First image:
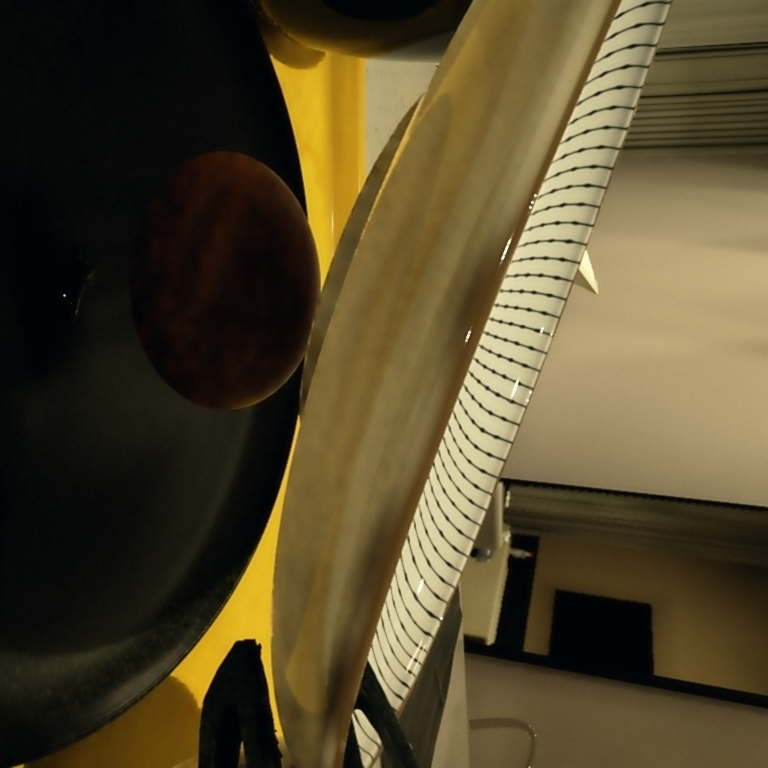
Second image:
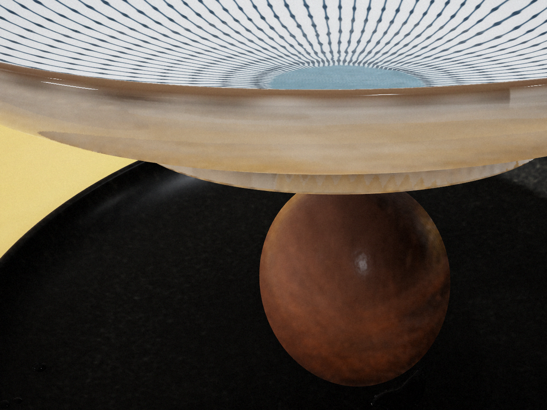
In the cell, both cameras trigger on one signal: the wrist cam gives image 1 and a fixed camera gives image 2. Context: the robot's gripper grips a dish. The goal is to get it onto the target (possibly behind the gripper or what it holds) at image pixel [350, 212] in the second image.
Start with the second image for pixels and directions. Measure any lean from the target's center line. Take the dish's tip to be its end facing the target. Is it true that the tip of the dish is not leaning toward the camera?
No
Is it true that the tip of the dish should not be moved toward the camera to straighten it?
Yes
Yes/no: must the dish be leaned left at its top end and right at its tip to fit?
yes
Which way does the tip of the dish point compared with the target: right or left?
Left
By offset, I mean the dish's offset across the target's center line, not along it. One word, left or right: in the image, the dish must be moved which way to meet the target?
right
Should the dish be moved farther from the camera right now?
No
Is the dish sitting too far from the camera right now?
Yes
